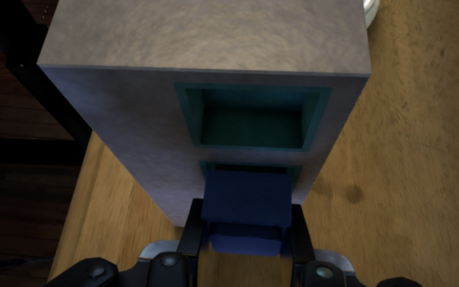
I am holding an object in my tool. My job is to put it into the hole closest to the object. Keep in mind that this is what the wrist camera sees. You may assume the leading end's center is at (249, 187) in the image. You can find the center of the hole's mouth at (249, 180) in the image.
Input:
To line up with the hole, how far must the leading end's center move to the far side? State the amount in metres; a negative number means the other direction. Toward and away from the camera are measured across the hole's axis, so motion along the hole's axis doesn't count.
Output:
-0.0016
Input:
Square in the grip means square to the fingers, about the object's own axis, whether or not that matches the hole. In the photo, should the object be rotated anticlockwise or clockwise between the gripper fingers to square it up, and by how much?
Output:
It should be rotated 2° clockwise between the fingers.
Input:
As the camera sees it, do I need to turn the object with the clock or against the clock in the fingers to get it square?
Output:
with
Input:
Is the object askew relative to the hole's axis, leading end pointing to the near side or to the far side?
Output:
Far side
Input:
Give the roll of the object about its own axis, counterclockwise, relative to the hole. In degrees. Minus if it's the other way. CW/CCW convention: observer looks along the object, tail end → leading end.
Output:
1
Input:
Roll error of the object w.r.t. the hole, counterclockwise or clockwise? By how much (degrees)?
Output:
1° counterclockwise
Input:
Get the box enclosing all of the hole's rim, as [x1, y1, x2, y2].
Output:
[205, 163, 295, 194]
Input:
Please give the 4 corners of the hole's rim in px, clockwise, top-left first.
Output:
(205, 163), (295, 167), (286, 194), (213, 190)
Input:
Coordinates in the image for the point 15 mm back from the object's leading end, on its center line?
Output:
(246, 223)
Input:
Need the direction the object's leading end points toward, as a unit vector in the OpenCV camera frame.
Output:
[0.09, -0.87, 0.49]
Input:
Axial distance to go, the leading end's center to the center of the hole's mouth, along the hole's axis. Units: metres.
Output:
0.0028 m
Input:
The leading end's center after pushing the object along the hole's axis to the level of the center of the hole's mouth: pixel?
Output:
(249, 181)
